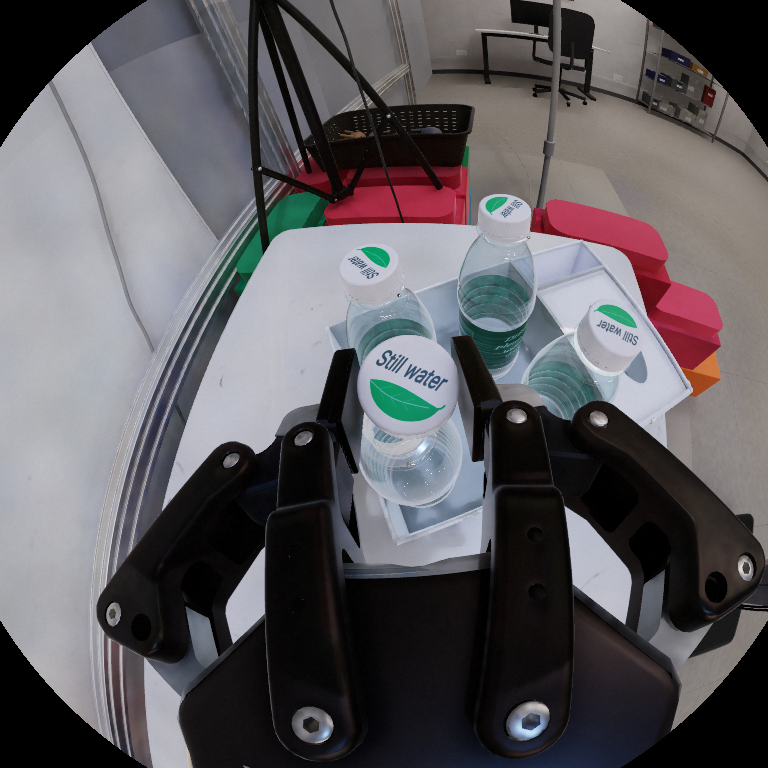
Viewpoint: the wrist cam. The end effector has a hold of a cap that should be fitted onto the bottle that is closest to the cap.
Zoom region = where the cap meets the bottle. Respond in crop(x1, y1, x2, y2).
crop(330, 320, 500, 490)
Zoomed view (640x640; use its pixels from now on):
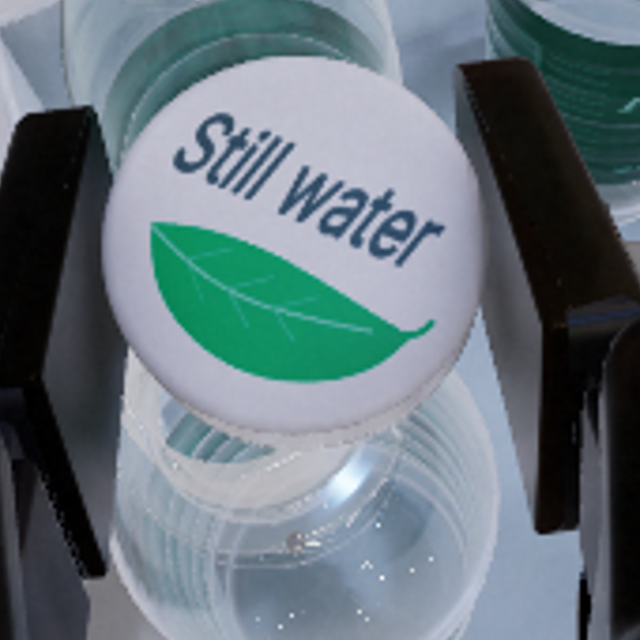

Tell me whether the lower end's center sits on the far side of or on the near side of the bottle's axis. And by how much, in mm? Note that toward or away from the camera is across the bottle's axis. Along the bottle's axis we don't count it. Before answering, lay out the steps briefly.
Lower end at (301,273), bottle at (228,357)
Gap along the axis ≈ 10.2 mm
Pushed straight on, it lands at (312,311)
Its miss has a component of 11.2 px to the far side
Scale that way ≈ 9.31 px/mm
Offset = 11.2 / 9.31 = 1.2 mm
Answer: Far side, 1.2 mm

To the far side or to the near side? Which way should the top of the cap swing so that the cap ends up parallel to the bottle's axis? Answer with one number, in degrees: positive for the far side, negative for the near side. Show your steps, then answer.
Lower end at (301,273)
10 mm back along its center line: (296,250)
If it were straight, that would be at (289,229)
The difference has a component of 21.3 px to the near side
At about 10.75 px/mm, that's 21.3 / 10.75 = 2.0 mm
Its top leans asin(2.0 / 10) = 12° that way, so its lower end points to the far side
Answer: 12
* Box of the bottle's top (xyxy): [105, 240, 355, 480]
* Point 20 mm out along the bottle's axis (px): (189,283)
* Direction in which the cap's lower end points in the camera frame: [0.13, 0.22, 0.97]
